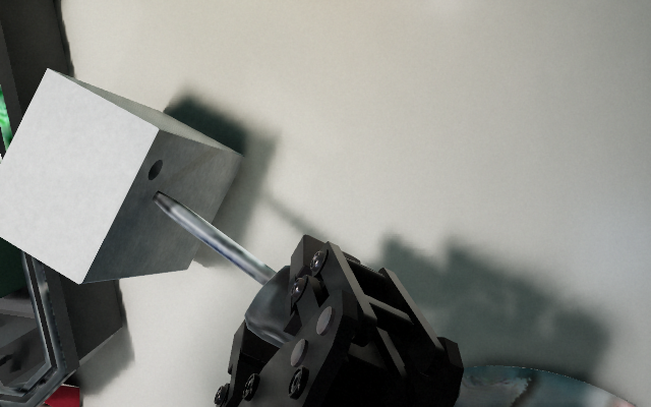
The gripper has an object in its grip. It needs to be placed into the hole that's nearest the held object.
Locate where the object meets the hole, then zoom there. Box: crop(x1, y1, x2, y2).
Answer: crop(130, 130, 290, 290)
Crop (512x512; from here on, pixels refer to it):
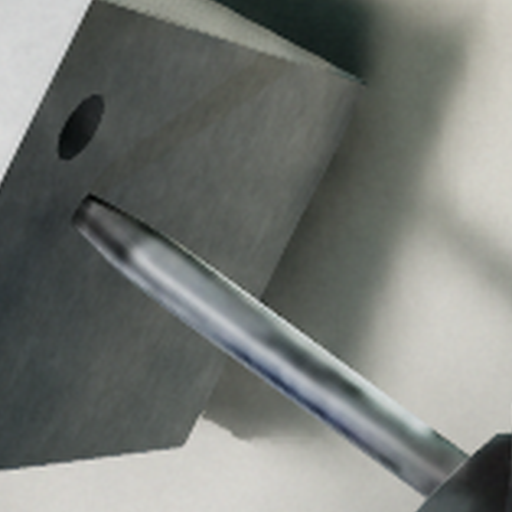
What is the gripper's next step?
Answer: Tilt the object's back end 8° up in the image and 6° closer to the camera, pivoting on its leading end. Move the object 6.1 mm up in the image and 6.1 mm closer to the camera. Then push it straight in.
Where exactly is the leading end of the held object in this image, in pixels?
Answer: (80, 208)
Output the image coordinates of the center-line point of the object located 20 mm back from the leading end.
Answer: (259, 346)
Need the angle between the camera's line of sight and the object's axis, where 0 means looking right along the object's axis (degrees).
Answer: 74
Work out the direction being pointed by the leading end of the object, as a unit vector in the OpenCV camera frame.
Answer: [-0.79, -0.60, 0.09]
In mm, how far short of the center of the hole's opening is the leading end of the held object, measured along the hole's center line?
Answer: 1.1 mm
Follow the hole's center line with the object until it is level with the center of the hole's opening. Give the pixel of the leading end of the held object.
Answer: (70, 202)
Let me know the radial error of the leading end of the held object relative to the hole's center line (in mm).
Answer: 8.6
